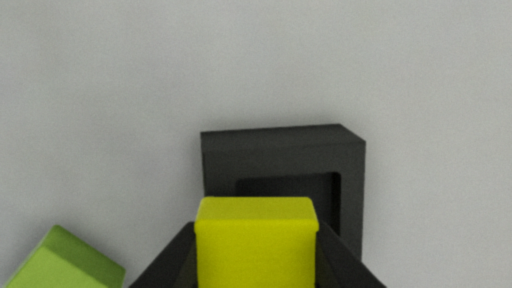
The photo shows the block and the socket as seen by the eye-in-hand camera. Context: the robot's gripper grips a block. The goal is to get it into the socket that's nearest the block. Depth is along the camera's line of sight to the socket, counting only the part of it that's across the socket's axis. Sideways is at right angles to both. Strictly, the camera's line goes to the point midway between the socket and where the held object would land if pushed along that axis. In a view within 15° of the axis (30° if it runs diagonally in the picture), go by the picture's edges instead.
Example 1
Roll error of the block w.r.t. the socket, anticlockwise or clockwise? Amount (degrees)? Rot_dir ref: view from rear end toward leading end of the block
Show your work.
Across its leading end, its midline runs from (202, 246) to (310, 246)
Matched to the socket, that would run from (202, 247) to (310, 244)
So it's rolled about 2° clockwise
Answer: 2 degrees clockwise
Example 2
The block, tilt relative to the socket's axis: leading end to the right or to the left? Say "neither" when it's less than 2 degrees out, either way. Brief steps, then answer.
Leading end at (256, 246)
10 mm back along its center line: (256, 266)
If it were straight, that would be at (262, 265)
The difference has a component of 5.6 px to the left
At about 4.18 px/mm, that's 5.6 / 4.18 = 1.3 mm
Its rear end leans asin(1.3 / 10) = 7° that way, so its leading end points to the right
Answer: Right
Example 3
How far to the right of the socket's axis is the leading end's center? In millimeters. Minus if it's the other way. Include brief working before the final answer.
Leading end at (256, 246), socket at (289, 225)
Gap along the axis ≈ 10.8 mm
Pushed straight in, it lands at (250, 228)
Its miss has a component of 37.1 px to the left
Scale that way ≈ 3.52 px/mm
Offset = 37.1 / 3.52 = 10.5 mm
Answer: -10.5
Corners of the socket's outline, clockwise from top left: (234, 179), (341, 171), (339, 267), (238, 277)
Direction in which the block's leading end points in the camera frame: [0.00, -0.27, 0.96]
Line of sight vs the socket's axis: 28 degrees
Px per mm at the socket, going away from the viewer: 3.2
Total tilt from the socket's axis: 8 degrees
